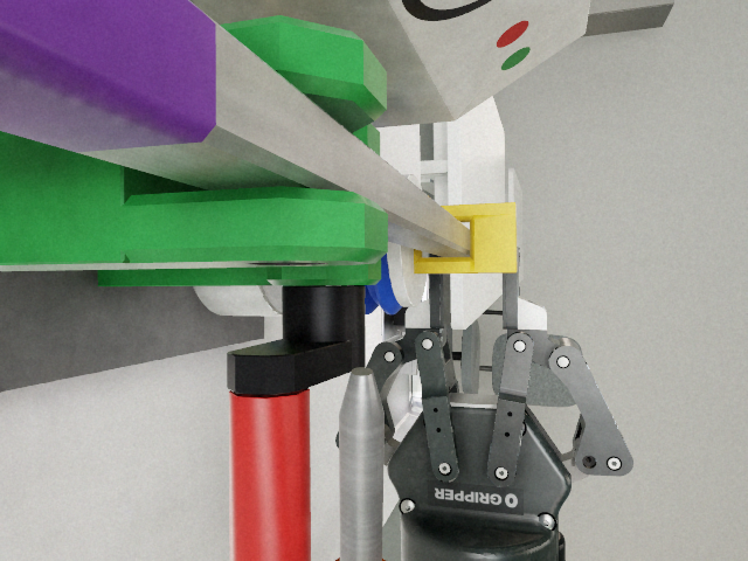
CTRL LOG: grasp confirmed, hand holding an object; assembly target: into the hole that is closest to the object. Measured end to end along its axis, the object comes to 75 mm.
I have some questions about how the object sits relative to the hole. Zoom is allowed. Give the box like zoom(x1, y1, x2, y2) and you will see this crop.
zoom(100, 121, 540, 561)
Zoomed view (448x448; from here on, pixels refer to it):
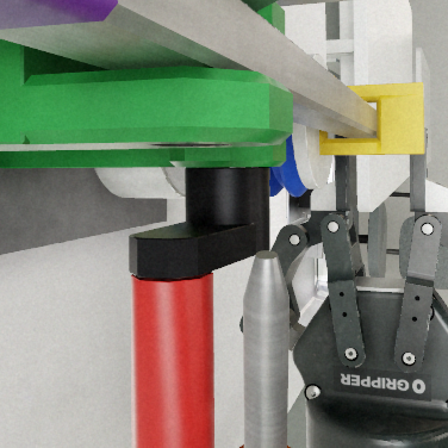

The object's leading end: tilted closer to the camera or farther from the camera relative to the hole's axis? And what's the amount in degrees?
closer, 15 degrees

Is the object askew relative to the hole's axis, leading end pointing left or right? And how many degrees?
0 degrees

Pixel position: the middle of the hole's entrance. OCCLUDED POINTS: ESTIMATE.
(190, 144)

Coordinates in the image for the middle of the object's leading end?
(266, 254)

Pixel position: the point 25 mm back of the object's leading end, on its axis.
(265, 424)

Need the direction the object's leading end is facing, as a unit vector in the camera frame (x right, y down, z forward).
[0.01, -0.97, -0.25]

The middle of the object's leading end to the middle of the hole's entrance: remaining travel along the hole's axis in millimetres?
13.9 mm

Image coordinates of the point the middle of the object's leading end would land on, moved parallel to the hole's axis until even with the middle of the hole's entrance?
(266, 144)
